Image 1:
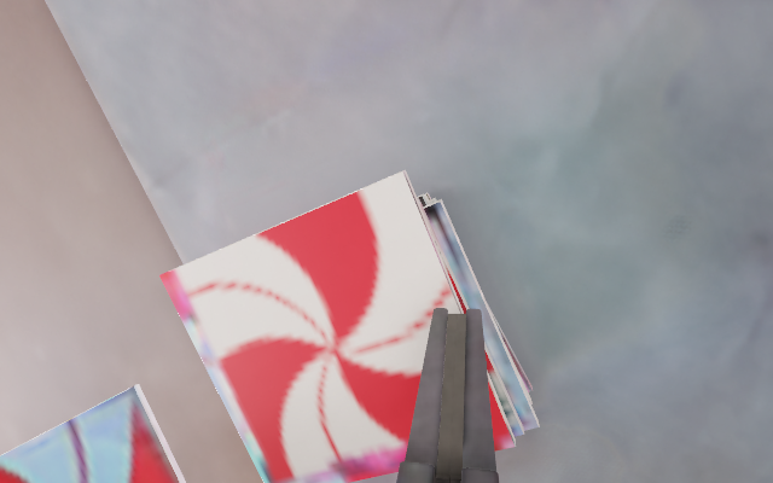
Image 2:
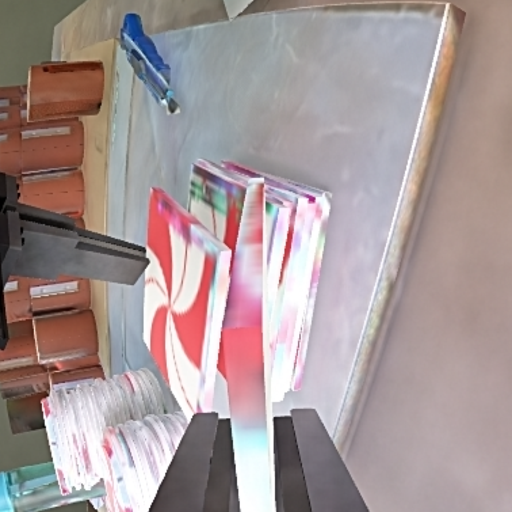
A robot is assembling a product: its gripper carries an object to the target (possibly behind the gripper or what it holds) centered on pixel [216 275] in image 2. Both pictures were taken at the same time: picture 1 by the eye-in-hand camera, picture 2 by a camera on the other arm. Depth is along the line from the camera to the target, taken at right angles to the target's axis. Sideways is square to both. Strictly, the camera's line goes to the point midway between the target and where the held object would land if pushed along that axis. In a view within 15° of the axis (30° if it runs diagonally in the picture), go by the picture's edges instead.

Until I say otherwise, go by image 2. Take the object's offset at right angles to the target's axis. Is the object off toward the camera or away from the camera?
away from the camera
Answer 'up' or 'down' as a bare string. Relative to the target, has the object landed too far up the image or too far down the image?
down
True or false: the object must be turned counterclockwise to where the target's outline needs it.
True
